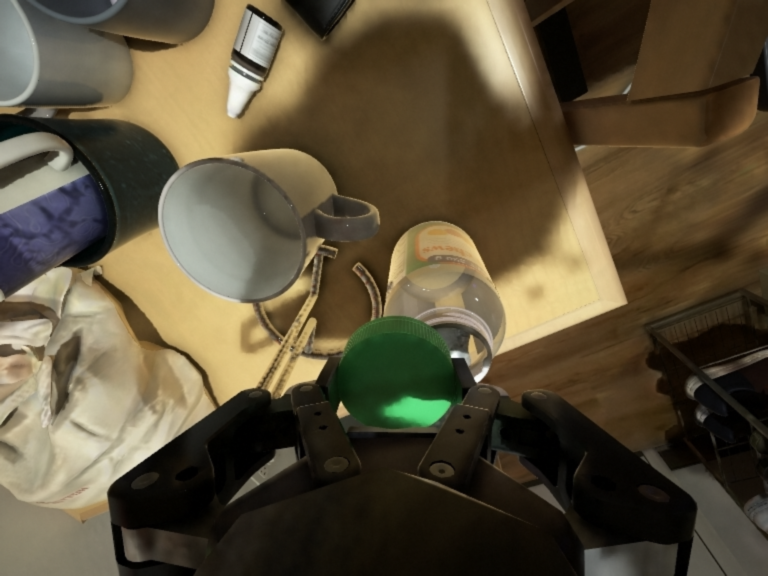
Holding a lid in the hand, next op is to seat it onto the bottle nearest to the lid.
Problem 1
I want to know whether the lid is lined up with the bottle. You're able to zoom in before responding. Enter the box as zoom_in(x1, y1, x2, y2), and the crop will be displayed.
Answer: zoom_in(190, 170, 530, 510)
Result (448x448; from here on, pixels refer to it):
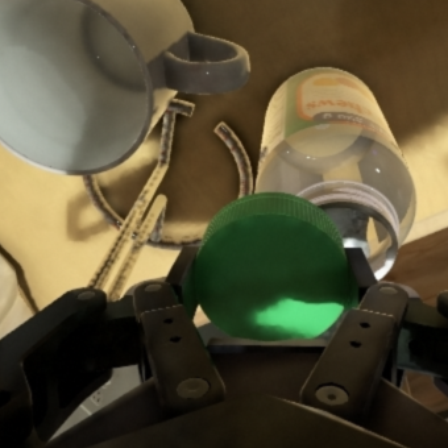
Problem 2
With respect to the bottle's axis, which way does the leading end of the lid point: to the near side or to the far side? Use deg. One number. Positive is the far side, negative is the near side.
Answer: 7
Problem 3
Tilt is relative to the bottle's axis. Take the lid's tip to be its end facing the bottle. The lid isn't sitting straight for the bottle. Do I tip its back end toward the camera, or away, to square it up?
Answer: Away
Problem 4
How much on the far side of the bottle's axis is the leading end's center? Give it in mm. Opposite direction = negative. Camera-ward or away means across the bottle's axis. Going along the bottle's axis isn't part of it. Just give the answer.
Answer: -5
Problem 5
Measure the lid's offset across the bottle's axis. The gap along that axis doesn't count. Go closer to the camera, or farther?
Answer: Farther.
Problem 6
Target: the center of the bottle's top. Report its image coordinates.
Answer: (340, 249)
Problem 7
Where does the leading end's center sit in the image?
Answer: (271, 257)
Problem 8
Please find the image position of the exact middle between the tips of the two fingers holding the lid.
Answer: (271, 267)
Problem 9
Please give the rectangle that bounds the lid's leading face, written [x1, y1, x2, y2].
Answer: [200, 191, 344, 316]
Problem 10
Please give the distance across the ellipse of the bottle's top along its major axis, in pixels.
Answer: 115 px
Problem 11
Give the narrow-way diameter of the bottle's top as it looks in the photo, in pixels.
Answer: 91 px
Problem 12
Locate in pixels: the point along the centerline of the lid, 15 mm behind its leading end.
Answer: (271, 279)
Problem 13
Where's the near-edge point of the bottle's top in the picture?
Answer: (340, 200)
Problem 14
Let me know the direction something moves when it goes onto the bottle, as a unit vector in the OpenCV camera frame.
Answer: [0.07, -0.44, 0.89]
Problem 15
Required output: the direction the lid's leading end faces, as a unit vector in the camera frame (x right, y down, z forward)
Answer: [0.06, -0.33, 0.94]
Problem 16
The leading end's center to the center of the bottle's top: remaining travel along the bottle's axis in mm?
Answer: 11 mm
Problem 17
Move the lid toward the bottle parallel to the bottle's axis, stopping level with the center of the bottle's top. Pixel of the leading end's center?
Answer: (273, 241)
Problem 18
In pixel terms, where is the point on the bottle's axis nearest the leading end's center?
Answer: (342, 266)
